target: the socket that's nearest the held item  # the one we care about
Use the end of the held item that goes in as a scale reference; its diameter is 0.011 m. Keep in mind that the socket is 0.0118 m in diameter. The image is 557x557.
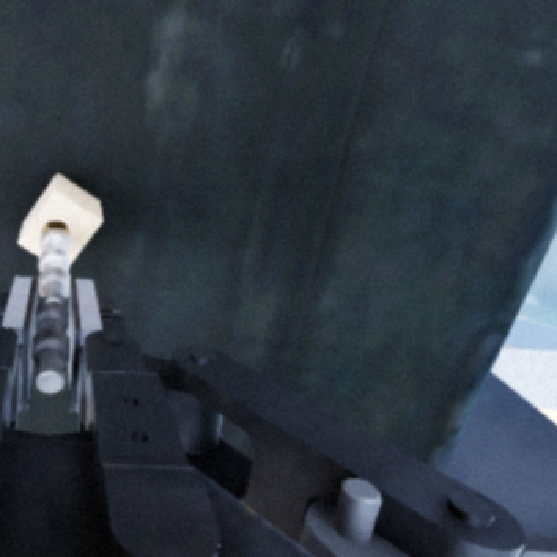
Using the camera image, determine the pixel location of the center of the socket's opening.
[55, 235]
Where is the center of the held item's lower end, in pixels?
[55, 240]
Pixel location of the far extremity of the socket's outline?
[54, 249]
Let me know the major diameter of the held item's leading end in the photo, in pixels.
29
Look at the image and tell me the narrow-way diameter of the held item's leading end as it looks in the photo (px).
26
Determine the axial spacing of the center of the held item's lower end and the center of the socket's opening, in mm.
4.6
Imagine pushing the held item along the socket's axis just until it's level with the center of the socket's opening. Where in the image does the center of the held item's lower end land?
[55, 236]
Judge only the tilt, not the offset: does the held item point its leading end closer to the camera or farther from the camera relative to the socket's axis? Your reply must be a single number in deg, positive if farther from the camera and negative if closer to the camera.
-6
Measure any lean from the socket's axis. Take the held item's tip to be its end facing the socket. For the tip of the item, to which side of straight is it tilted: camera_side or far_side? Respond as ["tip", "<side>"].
["tip", "camera_side"]
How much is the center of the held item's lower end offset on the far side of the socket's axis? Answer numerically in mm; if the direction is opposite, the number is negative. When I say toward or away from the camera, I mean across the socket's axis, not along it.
0.5
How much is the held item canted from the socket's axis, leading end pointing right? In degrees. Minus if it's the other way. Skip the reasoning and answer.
-2
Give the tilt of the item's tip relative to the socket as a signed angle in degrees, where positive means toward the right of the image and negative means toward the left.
-2°
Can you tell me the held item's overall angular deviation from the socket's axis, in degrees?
6
